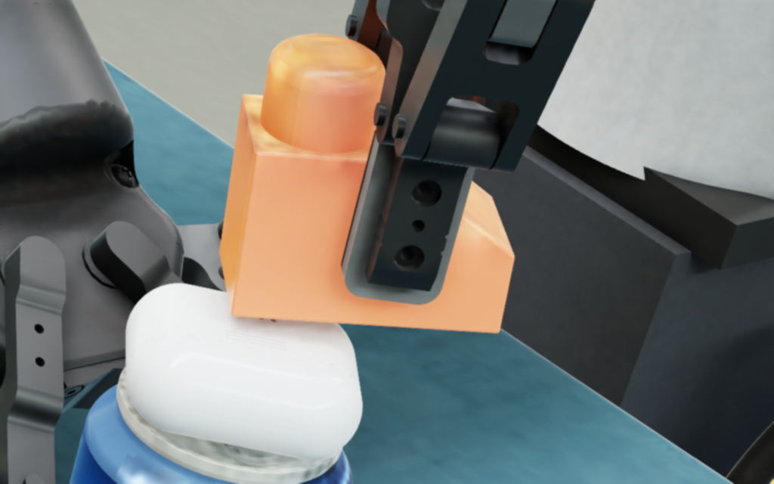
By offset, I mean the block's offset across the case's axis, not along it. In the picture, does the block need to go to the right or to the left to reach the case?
It needs to go to the left.
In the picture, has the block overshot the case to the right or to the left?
It has overshot to the right.
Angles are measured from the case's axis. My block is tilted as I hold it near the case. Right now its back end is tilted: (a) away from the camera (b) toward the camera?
b
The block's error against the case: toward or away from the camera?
Away
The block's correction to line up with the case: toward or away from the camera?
Toward
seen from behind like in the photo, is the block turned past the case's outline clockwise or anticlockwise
anticlockwise
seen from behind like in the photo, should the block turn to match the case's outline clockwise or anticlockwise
clockwise
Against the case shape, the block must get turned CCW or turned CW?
CW
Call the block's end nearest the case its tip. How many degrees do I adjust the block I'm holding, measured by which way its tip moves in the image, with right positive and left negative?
-7°
